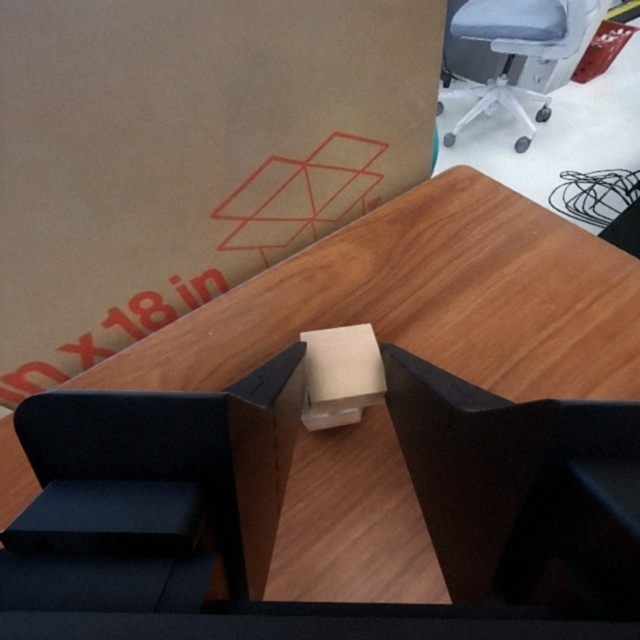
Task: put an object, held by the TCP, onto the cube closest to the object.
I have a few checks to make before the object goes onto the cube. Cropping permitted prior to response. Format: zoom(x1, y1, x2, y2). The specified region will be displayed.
zoom(280, 320, 450, 490)
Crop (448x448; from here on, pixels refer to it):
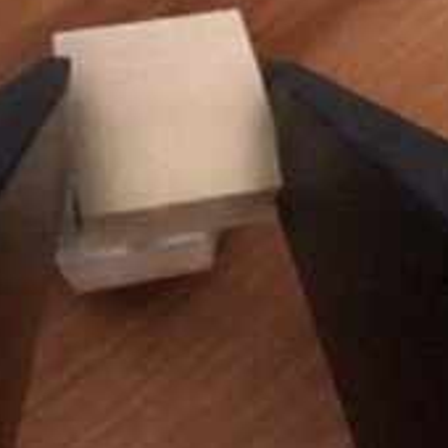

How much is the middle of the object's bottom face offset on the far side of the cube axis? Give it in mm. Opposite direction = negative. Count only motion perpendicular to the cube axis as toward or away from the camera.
-2.7

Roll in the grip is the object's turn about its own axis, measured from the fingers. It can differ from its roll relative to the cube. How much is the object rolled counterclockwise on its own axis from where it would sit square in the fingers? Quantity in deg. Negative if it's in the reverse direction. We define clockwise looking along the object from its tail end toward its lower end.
+10

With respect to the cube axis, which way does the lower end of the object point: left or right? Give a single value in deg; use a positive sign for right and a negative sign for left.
-5

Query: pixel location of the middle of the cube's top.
[123, 170]

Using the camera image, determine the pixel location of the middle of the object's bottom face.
[158, 147]

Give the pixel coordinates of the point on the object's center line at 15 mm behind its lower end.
[166, 105]

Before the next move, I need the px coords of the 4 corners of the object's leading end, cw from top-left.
[55, 80], [224, 56], [272, 221], [80, 253]

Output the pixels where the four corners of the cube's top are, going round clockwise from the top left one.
[37, 109], [185, 85], [219, 239], [54, 266]

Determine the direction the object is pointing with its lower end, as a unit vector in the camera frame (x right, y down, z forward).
[-0.02, 0.55, 0.83]

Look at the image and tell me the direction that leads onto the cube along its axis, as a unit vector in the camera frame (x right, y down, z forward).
[0.07, 0.50, 0.86]

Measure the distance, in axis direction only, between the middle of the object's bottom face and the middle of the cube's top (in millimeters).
19.3 mm

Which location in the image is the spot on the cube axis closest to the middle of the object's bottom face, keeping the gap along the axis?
[118, 134]

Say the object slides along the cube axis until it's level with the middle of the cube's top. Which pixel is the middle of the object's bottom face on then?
[158, 182]
